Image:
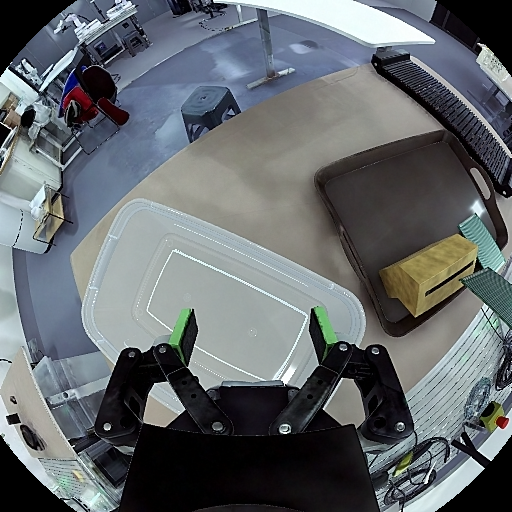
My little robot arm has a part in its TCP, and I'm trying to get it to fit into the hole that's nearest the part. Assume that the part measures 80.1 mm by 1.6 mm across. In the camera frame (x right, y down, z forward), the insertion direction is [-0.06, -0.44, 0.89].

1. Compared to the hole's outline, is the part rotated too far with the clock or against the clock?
with
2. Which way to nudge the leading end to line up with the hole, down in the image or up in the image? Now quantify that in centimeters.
Down, 2.22 cm
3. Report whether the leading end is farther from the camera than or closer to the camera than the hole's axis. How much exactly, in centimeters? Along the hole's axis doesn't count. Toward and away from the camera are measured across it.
Can't tell exactly from this view: somewhere between 0.10 cm closer and 1.30 cm farther. I'd look again from closer, or from another side.
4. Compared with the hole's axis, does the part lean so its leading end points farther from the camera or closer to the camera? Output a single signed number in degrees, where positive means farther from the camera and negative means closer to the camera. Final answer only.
-1
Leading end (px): (475, 272)
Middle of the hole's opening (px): (452, 277)
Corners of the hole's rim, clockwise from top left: (429, 289), (470, 262), (470, 266), (429, 294)
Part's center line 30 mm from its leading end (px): (492, 286)
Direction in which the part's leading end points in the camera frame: [-0.08, -0.45, 0.89]
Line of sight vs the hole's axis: 63°
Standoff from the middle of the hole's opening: 2.28 cm
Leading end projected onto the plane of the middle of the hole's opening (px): (462, 263)
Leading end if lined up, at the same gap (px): (463, 287)
